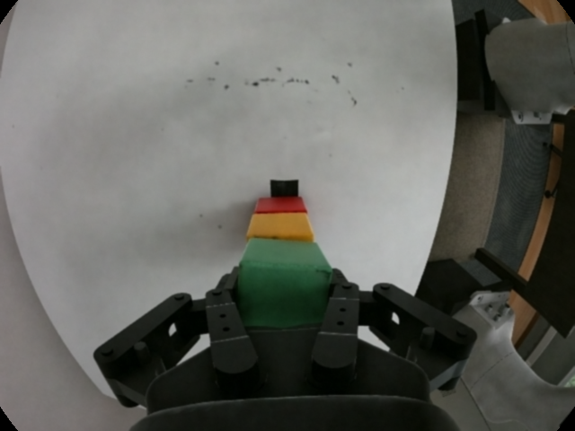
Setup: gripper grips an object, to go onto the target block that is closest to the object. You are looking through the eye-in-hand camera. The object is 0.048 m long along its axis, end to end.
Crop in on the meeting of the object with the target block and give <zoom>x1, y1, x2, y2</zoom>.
<zoom>190, 190, 370, 370</zoom>
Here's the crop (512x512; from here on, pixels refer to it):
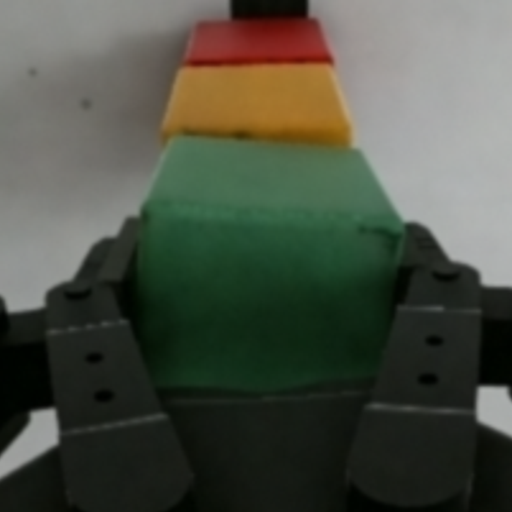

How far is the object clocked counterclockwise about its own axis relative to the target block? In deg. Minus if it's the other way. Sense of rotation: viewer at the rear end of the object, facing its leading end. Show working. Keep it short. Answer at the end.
Across its leading end, its midline runs from [166, 224] to [352, 236]
Matched to the target block, that would run from [166, 233] to [353, 227]
So it's rolled about 6° clockwise
Answer: -6

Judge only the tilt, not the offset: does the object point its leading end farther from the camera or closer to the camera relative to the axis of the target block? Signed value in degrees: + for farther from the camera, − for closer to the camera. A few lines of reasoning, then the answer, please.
If it were straight, the object would be seen about 33° from end-on
It's seen about 23° from end-on
Its rear end leans 33 - 23 = 10° closer to the camera, so its leading end points farther from the camera
Answer: 10

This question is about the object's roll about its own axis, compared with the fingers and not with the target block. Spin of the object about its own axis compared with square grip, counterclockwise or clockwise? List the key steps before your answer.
Across its leading end, its midline runs from [166, 224] to [352, 236]
Square in the fingers, that would run from [166, 235] to [353, 225]
So it's rolled about 7° clockwise
Answer: Clockwise

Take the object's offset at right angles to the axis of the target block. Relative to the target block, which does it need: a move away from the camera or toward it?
toward

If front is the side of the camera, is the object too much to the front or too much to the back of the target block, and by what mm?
Too much to the back, 2.2 mm.
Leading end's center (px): [259, 231]
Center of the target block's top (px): [259, 212]
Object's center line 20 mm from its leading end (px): [261, 266]
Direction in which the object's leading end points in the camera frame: [-0.04, -0.17, 0.98]
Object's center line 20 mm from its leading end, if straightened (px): [261, 280]
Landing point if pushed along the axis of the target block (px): [259, 219]
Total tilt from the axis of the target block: 10°
